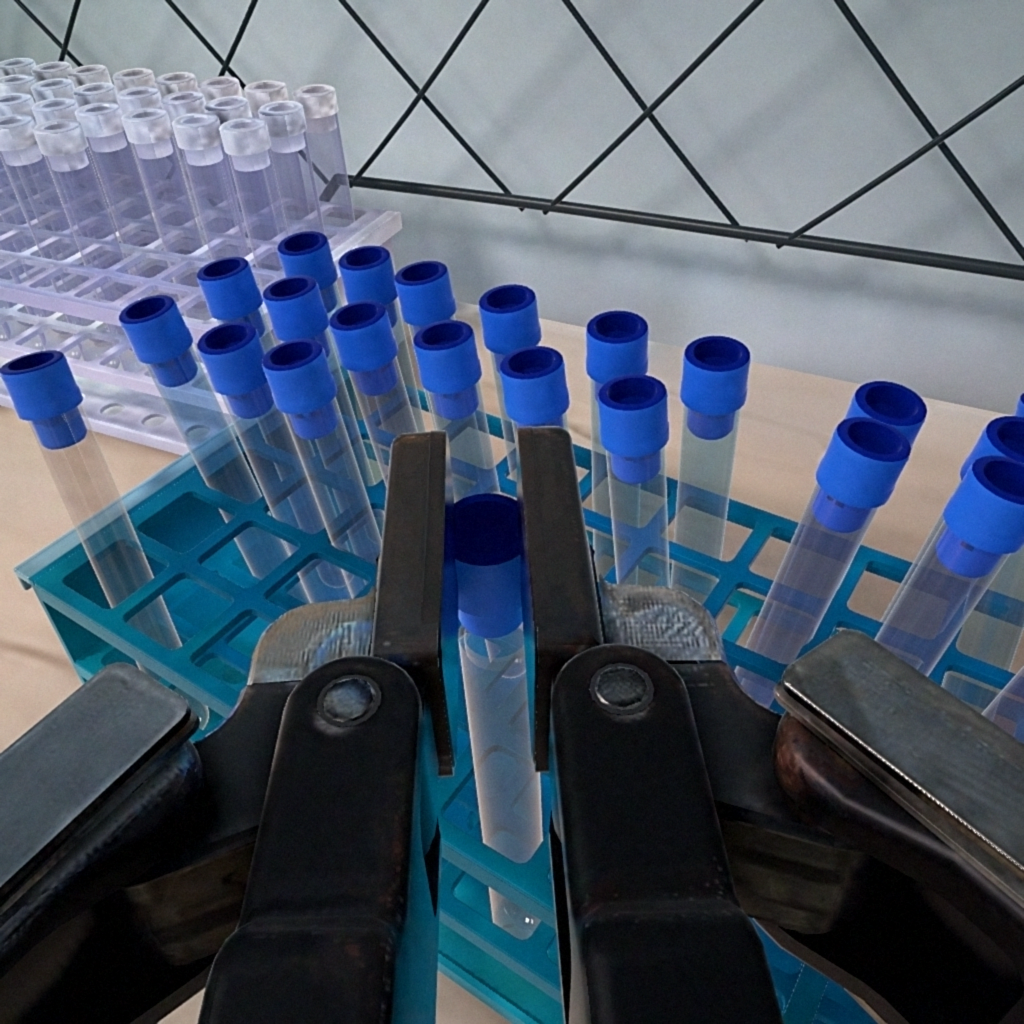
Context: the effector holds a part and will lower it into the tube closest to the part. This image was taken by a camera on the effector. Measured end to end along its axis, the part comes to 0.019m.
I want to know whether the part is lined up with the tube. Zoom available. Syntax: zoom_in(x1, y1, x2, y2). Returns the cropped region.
zoom_in(320, 430, 620, 730)
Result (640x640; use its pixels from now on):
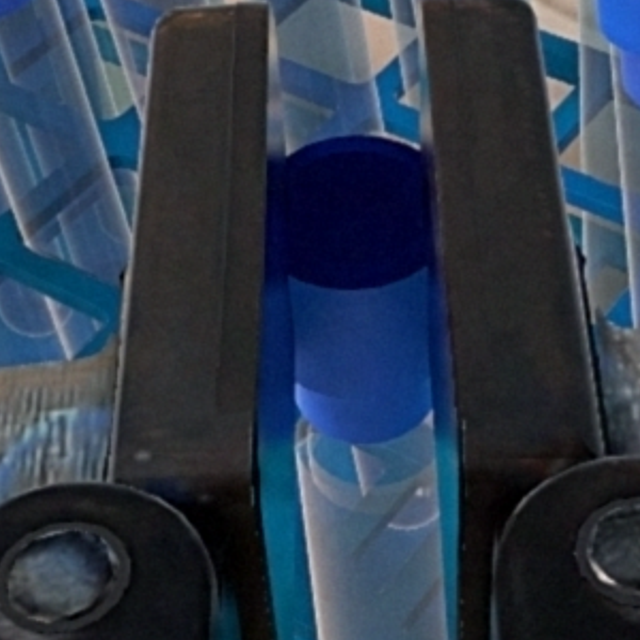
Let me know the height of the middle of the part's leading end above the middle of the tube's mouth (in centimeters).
0.7 cm
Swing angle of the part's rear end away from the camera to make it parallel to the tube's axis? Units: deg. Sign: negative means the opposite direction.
6
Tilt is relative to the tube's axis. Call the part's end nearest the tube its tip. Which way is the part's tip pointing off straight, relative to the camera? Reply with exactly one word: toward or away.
away
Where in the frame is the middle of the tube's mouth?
(376, 433)
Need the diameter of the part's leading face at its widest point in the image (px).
145 px
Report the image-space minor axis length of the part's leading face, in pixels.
116 px
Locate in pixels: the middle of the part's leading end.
(367, 392)
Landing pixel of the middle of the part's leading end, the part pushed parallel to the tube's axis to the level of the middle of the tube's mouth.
(373, 461)
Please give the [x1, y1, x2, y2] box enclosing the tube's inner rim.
[307, 383, 444, 486]
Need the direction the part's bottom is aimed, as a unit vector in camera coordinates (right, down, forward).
[0.03, 0.69, 0.73]
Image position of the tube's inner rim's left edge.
(307, 439)
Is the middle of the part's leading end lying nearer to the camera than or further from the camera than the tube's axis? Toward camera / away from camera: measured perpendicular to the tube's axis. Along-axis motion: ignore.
Nearer
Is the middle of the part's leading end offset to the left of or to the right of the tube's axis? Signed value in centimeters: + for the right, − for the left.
0.0
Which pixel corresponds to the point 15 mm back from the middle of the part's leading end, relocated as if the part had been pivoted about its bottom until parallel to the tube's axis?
(354, 231)
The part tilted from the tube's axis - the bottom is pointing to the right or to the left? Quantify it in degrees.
0°
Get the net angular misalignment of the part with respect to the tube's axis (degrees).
6°
